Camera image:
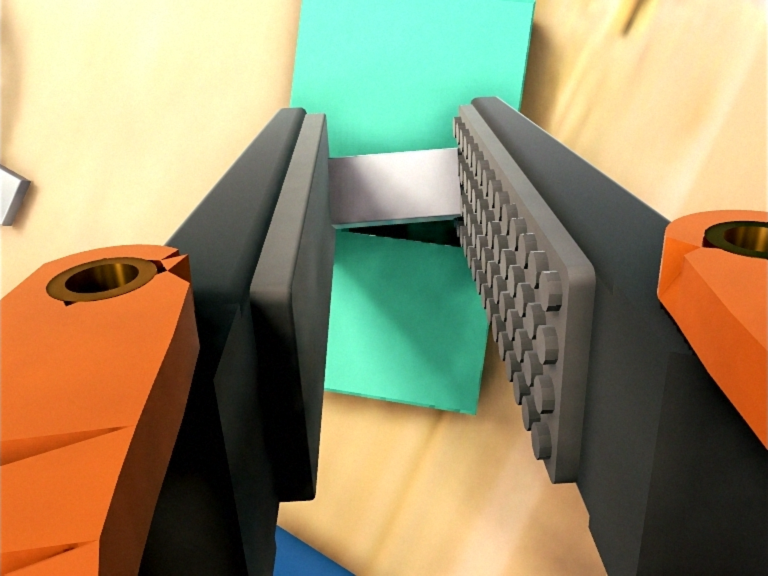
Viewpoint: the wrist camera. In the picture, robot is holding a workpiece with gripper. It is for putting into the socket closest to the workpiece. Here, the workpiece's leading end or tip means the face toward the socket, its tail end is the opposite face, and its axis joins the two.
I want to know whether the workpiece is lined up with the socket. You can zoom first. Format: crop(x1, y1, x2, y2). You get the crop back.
crop(180, 40, 470, 330)
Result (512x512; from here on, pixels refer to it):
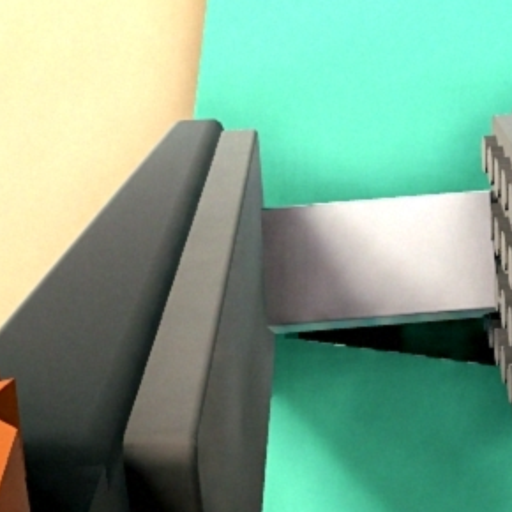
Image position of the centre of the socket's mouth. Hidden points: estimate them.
(396, 296)
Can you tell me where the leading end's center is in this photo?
(373, 271)
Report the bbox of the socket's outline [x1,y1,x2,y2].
[284, 228, 511, 366]
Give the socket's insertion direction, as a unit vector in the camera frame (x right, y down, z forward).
[0.14, -0.07, 0.99]
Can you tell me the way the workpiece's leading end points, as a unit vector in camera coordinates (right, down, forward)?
[-0.02, -0.04, 1.00]
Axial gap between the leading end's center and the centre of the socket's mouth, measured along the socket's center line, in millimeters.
Hard to tell from nearly end-on: about 1 to 14 mm. A side view would help.
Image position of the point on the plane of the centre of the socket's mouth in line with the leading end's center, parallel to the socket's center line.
(379, 274)
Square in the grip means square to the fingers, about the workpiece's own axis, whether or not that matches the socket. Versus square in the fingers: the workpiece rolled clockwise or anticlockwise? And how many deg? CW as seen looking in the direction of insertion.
1° anticlockwise
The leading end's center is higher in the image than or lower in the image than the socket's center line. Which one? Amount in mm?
2.2 mm higher
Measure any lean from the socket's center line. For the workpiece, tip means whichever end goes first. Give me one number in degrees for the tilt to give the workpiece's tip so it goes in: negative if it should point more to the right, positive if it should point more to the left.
-9°
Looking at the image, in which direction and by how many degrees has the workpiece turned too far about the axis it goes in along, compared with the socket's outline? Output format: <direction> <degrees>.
counterclockwise 12
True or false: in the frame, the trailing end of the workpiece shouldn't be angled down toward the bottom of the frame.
False
